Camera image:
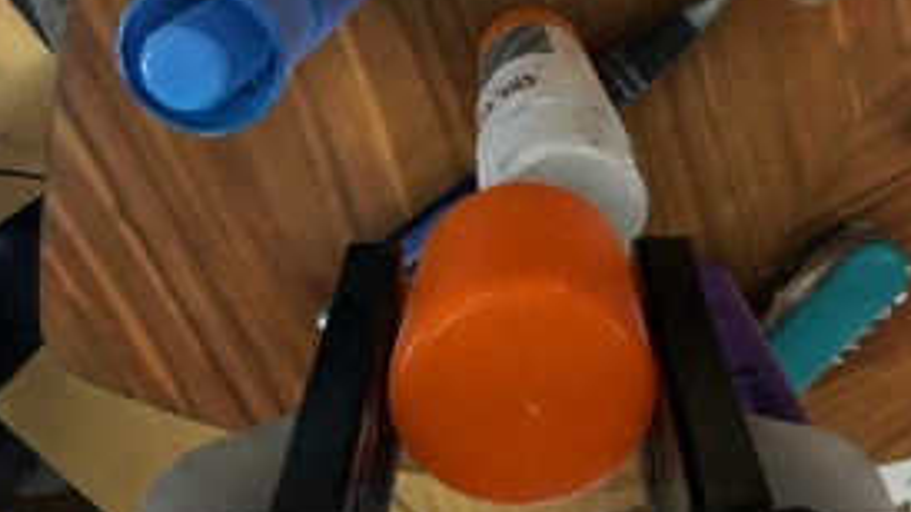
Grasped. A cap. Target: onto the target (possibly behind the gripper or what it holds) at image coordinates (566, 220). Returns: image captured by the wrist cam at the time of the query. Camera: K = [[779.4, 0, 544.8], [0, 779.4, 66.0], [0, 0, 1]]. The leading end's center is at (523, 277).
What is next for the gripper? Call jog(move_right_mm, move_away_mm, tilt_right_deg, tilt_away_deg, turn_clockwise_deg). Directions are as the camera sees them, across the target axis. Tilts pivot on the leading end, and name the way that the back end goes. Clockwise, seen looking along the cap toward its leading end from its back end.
jog(7.3, -1.1, 2, 2, 0)

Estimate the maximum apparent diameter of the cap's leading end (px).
211 px

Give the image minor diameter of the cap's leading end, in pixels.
187 px

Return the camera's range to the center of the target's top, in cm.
11.6 cm

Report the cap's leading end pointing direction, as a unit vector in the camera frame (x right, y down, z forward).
[-0.05, -0.23, 0.97]

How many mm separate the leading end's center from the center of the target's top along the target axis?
11.7 mm

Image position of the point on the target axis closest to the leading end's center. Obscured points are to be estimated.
(576, 259)

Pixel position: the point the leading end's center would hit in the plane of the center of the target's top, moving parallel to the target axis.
(518, 236)

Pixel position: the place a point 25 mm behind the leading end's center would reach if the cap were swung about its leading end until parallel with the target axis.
(537, 406)

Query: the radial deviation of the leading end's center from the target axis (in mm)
7.4 mm

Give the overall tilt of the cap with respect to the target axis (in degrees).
2°
